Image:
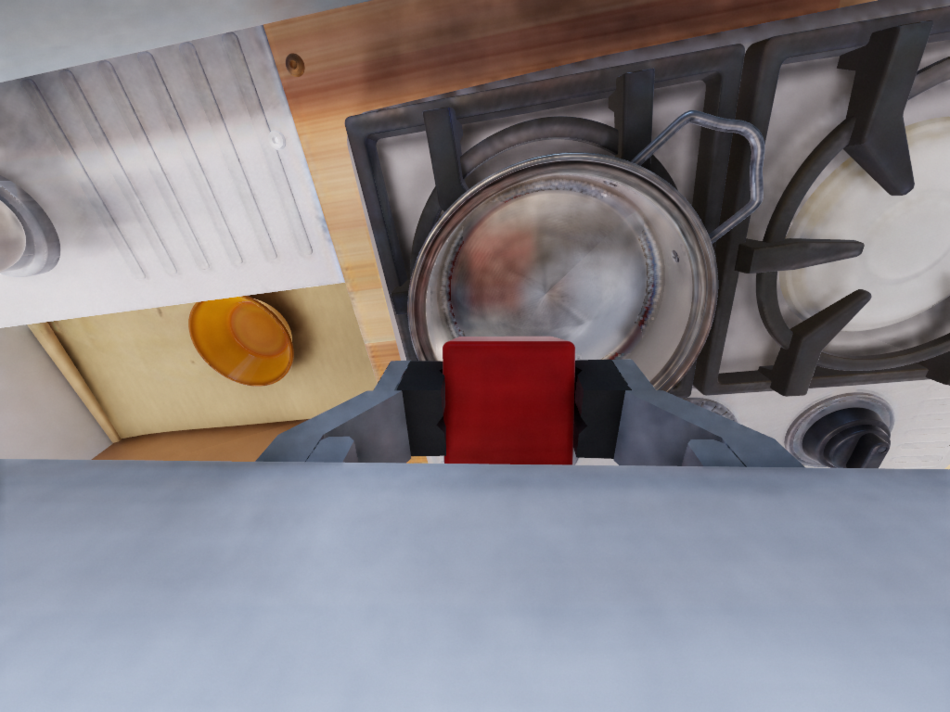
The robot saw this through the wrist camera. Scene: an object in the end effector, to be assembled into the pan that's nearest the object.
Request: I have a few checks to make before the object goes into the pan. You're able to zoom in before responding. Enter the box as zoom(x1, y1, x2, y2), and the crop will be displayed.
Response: zoom(280, 60, 870, 650)
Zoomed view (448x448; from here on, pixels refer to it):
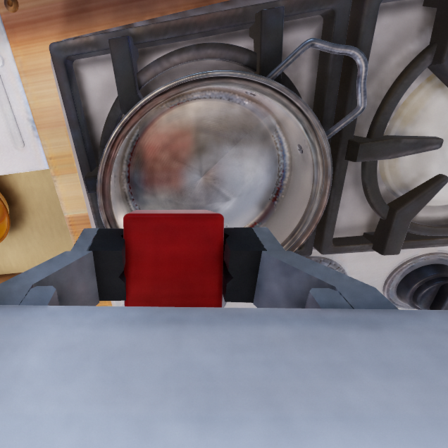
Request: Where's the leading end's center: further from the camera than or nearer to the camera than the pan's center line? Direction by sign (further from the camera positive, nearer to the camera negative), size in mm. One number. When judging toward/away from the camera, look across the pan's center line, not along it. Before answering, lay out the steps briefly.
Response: Leading end at (170, 246), pan at (209, 200)
Gap along the axis ≈ 18.1 mm
Pushed straight in, it lands at (170, 225)
Its miss has a component of 17.4 px further from the camera
Scale that way ≈ 2.01 px/mm
Offset = 17.4 / 2.01 = 8.7 mm
So: 8.7
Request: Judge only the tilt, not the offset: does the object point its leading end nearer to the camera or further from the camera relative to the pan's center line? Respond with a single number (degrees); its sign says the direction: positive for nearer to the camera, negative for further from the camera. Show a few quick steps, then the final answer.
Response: If it were straight, the object would be seen about 33° from end-on
It's seen about 10° from end-on
Its back end leans 33 - 10 = 23° nearer to the camera, so its leading end points further from the camera
So: -23
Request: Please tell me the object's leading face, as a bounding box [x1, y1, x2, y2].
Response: [133, 209, 209, 283]
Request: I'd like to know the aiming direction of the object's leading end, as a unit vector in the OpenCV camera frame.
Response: [0.06, -0.09, 0.99]
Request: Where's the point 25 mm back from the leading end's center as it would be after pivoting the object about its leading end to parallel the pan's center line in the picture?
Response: (172, 289)
